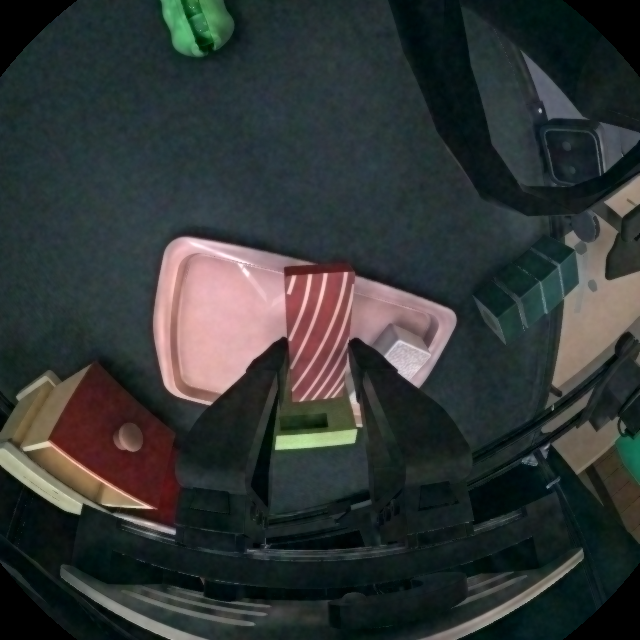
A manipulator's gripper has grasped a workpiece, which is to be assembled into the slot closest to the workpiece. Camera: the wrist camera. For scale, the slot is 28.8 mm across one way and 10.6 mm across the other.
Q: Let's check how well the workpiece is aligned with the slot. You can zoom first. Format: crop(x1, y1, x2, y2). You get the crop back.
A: crop(180, 220, 460, 500)
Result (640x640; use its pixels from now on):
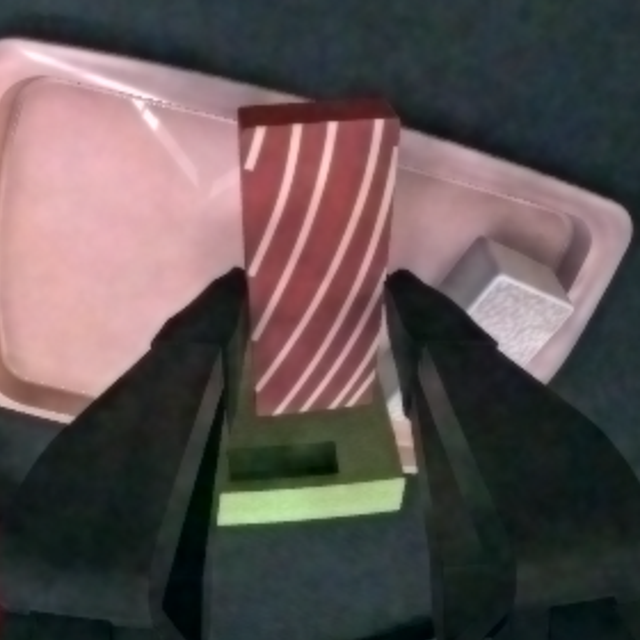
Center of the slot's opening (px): (281, 461)
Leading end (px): (311, 397)
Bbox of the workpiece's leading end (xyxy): [252, 376, 372, 418]
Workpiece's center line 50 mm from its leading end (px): (315, 221)
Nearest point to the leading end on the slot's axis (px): (277, 411)
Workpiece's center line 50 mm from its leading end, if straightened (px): (309, 221)
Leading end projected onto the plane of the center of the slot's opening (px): (312, 448)
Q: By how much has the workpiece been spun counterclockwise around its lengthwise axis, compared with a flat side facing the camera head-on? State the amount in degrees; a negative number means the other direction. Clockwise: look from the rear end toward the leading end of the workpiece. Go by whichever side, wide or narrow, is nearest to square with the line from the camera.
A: +11
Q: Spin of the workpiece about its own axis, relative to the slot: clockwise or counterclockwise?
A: Counterclockwise
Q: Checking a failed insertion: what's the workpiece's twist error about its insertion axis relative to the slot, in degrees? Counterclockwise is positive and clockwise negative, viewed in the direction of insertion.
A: 5°
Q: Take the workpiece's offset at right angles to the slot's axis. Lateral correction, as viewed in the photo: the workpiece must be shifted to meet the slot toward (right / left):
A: Left
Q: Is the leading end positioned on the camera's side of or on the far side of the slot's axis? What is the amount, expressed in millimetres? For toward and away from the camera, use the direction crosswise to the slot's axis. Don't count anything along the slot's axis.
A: Far side, 4.0 mm
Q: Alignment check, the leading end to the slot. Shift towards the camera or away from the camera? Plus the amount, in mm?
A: Towards, 4.0 mm
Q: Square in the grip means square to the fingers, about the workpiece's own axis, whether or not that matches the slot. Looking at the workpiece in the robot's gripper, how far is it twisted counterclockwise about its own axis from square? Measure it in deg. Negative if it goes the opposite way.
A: +10
